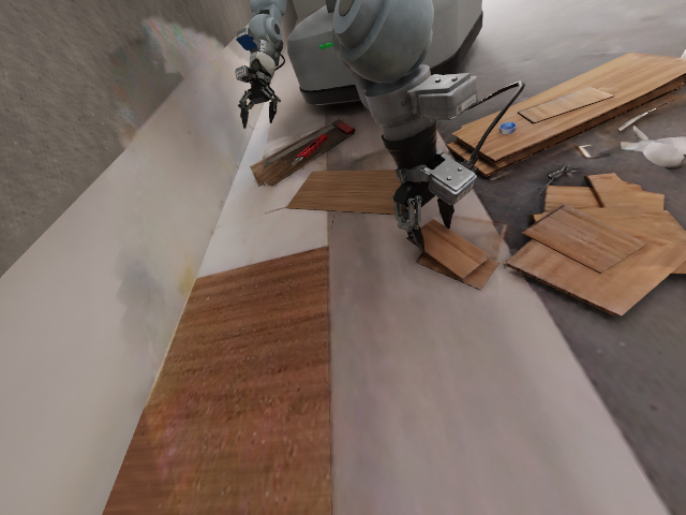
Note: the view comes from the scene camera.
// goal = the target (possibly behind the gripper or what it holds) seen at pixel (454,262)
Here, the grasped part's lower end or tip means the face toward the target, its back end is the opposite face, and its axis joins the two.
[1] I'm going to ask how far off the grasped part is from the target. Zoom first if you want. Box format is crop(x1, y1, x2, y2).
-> crop(350, 200, 500, 350)
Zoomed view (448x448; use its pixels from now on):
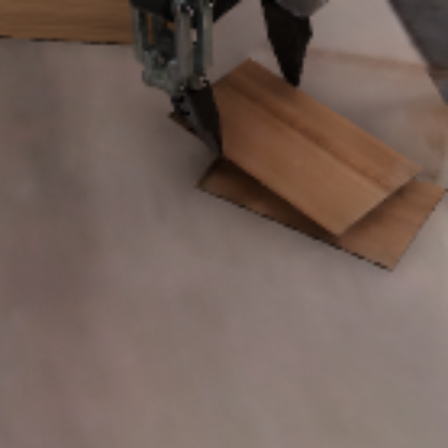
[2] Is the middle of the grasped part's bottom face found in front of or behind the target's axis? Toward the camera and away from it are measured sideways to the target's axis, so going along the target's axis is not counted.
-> behind
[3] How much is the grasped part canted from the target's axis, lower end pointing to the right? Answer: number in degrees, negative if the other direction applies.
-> -9
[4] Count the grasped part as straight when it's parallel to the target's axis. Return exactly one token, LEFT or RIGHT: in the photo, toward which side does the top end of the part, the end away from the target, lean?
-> RIGHT
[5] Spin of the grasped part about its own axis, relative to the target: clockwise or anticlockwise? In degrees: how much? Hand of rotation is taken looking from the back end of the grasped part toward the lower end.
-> 9° clockwise
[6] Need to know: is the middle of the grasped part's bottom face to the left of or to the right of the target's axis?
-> left
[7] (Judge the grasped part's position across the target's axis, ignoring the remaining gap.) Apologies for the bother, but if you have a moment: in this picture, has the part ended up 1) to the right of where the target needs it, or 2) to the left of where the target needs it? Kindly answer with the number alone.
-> 2
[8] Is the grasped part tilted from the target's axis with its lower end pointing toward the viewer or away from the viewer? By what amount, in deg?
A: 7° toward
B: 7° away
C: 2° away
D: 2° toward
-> B
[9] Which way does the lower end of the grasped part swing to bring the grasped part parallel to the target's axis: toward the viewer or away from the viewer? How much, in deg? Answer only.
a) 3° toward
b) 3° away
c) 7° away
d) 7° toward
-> d
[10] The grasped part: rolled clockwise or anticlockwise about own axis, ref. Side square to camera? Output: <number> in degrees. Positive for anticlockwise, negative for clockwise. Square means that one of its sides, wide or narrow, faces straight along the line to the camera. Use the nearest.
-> -27
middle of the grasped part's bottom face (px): (289, 142)
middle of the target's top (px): (312, 186)
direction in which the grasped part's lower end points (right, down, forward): [0.16, 0.52, 0.84]
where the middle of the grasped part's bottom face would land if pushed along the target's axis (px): (290, 163)
